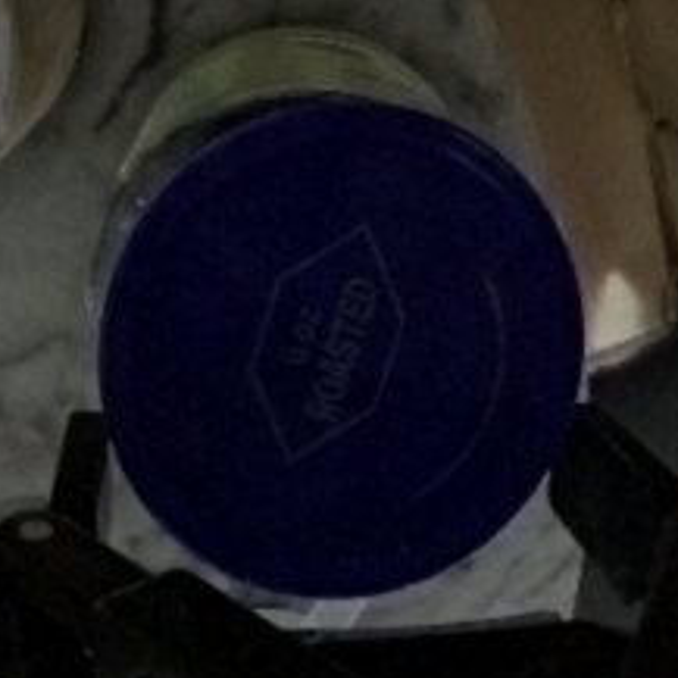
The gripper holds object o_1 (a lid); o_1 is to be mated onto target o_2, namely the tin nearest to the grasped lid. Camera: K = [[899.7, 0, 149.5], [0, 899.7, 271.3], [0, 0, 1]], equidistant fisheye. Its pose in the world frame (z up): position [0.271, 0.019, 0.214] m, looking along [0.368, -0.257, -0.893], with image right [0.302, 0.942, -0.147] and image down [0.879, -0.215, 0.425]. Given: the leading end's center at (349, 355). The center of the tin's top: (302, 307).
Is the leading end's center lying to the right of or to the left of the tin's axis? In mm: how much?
right, 8.2 mm
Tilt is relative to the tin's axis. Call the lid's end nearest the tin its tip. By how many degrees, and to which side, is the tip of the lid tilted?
13° to the left
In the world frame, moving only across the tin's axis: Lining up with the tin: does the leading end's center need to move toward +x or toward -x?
-x
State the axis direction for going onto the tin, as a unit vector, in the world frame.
[0.00, 0.00, -1.00]
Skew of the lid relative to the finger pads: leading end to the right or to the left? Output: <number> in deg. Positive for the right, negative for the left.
-2
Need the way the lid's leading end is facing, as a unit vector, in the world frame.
[0.29, -0.28, -0.92]
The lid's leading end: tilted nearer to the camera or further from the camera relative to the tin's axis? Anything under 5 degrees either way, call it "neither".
further
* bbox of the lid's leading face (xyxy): [97, 103, 569, 586]
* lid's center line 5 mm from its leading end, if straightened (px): (350, 370)
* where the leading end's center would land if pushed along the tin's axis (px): (344, 307)
